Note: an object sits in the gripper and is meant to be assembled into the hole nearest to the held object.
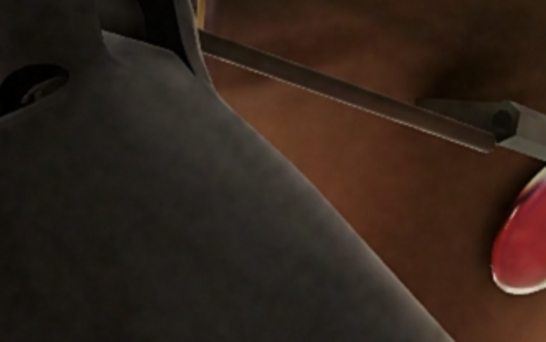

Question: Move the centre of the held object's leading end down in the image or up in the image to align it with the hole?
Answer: up
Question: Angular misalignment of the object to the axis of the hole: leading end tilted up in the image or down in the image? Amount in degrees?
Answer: 0°
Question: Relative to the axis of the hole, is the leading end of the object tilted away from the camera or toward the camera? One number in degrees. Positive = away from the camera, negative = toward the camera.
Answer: -3
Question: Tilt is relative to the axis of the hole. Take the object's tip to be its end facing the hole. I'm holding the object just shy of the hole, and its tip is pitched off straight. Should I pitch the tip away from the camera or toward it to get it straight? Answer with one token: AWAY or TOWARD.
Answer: AWAY
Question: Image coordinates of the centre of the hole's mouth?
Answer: (501, 121)
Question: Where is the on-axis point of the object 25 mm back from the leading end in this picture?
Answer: (441, 126)
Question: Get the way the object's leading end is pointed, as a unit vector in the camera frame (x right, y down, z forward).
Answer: [0.68, 0.30, 0.67]
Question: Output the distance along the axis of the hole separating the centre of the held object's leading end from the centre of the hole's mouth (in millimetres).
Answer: 1.6 mm
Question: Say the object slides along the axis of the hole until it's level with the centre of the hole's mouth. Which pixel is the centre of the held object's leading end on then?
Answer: (494, 144)
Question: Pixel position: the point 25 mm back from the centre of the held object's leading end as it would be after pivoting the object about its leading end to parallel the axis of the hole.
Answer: (444, 127)
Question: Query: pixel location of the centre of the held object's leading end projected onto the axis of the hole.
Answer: (498, 120)
